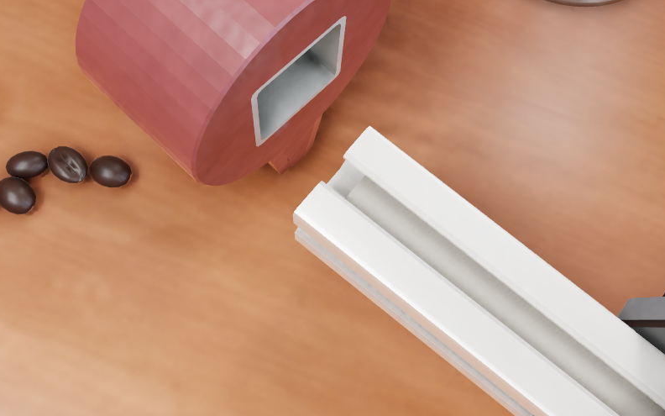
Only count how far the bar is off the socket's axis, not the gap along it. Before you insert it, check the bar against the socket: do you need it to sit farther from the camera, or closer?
Farther

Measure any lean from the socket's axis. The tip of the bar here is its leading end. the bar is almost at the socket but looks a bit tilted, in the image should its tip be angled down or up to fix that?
its tip should be angled up.

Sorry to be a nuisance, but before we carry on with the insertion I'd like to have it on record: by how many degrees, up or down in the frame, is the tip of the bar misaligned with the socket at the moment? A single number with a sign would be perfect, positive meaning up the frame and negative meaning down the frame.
-4°

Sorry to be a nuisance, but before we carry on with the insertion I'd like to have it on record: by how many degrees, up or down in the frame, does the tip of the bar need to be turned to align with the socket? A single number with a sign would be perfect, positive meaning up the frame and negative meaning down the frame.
+4°

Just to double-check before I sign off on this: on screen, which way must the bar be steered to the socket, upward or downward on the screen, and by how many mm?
Upward, 10.4 mm

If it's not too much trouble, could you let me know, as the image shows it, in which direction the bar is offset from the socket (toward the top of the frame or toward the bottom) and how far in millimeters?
Toward the bottom of the frame, 10.4 mm

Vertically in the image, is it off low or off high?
Low

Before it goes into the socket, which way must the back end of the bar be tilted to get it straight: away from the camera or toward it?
The back end must be tilted 2° toward the camera.
